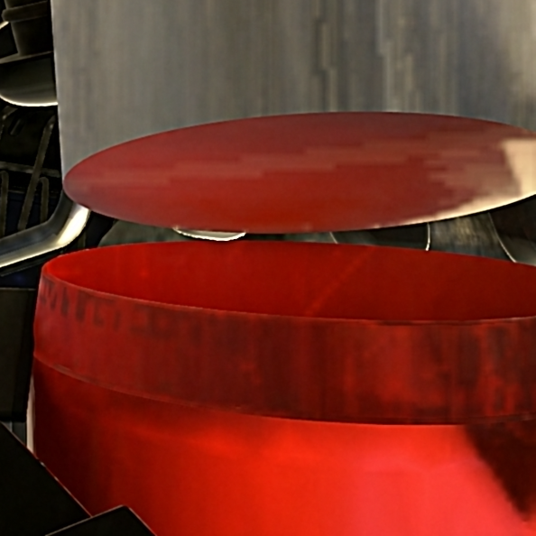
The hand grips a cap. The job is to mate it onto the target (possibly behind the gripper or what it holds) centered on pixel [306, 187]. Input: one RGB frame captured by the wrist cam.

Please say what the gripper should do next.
Tilt the cap's back end 5 deg right and 17 deg to the near side, pivoting on its leading end. Then guide it straight on.
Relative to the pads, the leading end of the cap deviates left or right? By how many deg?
Right, 1 deg
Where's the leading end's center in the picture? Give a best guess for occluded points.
(310, 270)
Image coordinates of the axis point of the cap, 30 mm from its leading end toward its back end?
(309, 499)
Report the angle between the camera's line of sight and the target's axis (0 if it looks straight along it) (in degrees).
76 deg
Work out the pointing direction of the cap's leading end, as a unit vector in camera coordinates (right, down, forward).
[0.02, -1.00, 0.04]
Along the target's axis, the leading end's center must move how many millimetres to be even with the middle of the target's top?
11.2 mm
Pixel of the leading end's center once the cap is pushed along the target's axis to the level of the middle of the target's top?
(304, 188)
